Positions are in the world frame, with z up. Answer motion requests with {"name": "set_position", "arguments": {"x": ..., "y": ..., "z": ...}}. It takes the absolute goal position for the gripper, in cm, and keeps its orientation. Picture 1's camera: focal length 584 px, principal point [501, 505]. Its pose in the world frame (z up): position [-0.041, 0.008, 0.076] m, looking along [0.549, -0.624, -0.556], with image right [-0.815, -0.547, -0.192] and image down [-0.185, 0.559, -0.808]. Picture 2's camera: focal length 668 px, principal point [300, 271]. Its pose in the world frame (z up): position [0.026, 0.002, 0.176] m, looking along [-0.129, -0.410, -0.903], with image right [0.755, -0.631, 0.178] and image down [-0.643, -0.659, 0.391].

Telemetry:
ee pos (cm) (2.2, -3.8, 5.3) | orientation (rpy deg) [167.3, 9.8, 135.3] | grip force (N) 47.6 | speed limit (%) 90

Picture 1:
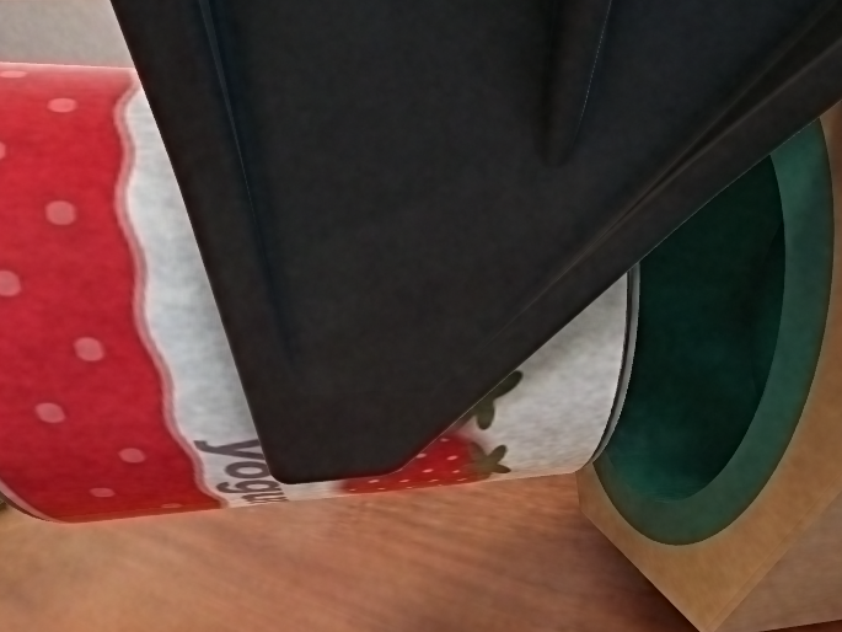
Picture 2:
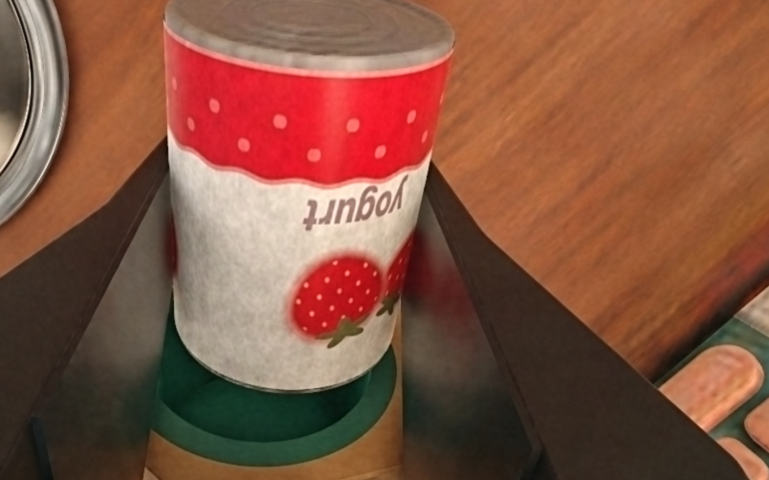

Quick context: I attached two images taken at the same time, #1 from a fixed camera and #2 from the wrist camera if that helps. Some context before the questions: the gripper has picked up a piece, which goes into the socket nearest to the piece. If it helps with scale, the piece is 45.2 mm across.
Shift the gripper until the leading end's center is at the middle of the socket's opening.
{"name": "set_position", "arguments": {"x": 1.2, "y": -4.3, "z": 4.9}}

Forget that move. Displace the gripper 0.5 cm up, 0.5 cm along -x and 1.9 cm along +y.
{"name": "set_position", "arguments": {"x": 1.7, "y": -1.9, "z": 5.8}}
